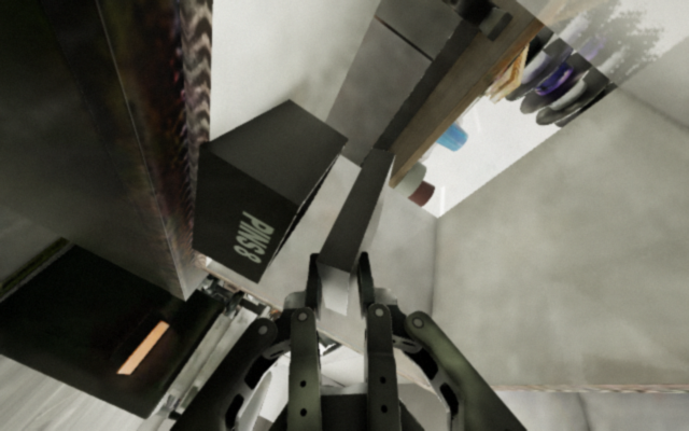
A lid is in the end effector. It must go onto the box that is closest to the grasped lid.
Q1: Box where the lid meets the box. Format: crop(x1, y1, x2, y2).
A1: crop(190, 60, 470, 340)
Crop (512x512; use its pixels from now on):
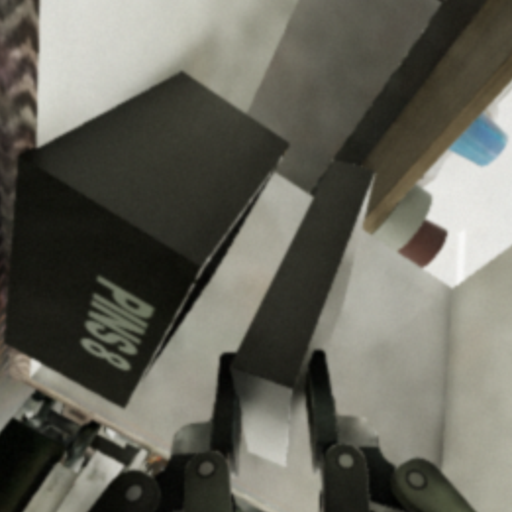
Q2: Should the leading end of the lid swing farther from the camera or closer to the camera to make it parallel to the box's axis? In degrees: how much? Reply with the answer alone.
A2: 19.6 degrees closer
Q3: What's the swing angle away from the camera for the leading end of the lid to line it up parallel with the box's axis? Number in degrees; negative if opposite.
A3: -19.6
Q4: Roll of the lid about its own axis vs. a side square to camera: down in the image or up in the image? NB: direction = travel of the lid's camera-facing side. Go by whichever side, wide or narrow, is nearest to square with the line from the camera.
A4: up
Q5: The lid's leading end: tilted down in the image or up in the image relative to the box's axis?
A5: down
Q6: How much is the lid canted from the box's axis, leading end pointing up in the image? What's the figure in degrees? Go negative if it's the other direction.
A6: -12.4
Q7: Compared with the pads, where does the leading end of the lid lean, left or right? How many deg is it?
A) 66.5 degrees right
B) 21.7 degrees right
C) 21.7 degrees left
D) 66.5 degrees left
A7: D
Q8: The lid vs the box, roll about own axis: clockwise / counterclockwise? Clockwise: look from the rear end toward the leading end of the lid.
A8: counterclockwise
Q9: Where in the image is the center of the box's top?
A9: (209, 273)
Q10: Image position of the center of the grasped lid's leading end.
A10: (287, 316)
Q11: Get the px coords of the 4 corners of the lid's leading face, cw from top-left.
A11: (332, 158), (314, 292), (248, 451), (229, 365)
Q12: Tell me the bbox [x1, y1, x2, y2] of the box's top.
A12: [123, 142, 291, 411]
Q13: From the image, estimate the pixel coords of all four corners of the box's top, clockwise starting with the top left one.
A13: (291, 142), (212, 276), (123, 411), (201, 267)
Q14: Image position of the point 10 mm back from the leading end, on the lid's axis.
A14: (308, 323)
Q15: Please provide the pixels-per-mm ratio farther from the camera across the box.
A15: 0.1
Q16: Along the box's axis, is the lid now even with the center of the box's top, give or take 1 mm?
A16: no
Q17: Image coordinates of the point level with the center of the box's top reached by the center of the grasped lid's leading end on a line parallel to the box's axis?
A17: (211, 269)
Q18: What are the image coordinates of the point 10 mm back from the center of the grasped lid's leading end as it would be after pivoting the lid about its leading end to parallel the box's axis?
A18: (305, 327)
